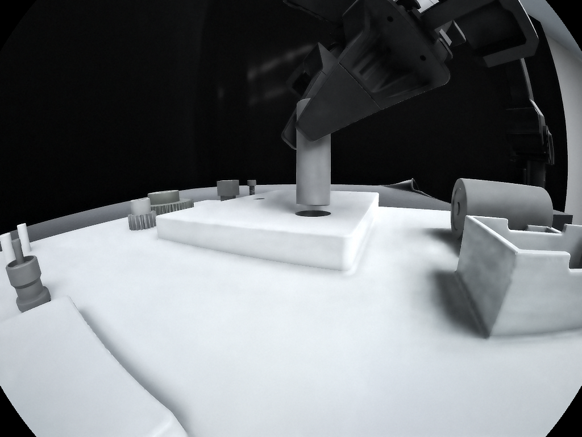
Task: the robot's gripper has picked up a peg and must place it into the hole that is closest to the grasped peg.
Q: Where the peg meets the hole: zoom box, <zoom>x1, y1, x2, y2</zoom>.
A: <zoom>240, 110, 360, 230</zoom>
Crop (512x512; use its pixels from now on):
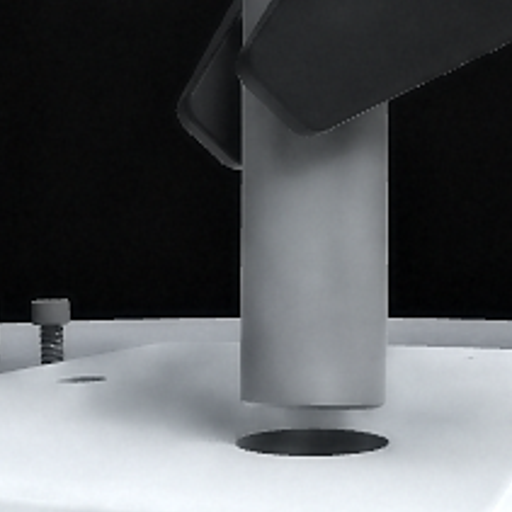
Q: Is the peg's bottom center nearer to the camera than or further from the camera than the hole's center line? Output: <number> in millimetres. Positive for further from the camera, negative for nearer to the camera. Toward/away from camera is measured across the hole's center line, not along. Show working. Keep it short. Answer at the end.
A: Bottom at [313, 405], hole at [312, 440]
Gap along the axis ≈ 3.9 mm
Pushed straight in, it lands at [313, 440]
Its miss has a component of 0.1 px nearer to the camera
Scale that way ≈ 1.66 px/mm
Offset = 0.1 / 1.66 = 0.1 mm
Answer: -0.1
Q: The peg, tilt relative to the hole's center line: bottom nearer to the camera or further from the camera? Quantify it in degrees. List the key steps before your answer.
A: If it were straight, the peg would be seen about 81° from end-on
It's seen about 87° from end-on
Its top leans 87 - 81 = 6° further from the camera, so its bottom points nearer to the camera
Answer: 6° nearer
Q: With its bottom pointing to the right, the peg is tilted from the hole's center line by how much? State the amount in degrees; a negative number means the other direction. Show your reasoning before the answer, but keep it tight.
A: Bottom at [313, 405]
20 mm back along its center line: [314, 223]
If it were straight, that would be at [310, 222]
The difference has a component of 4.7 px to the right
At about 9.21 px/mm, that's 4.7 / 9.21 = 0.5 mm
Its top leans asin(0.5 / 20) = 1° that way, so its bottom points to the left
Answer: -1
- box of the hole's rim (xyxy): [235, 427, 388, 455]
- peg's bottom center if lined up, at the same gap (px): [311, 405]
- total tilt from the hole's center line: 6°
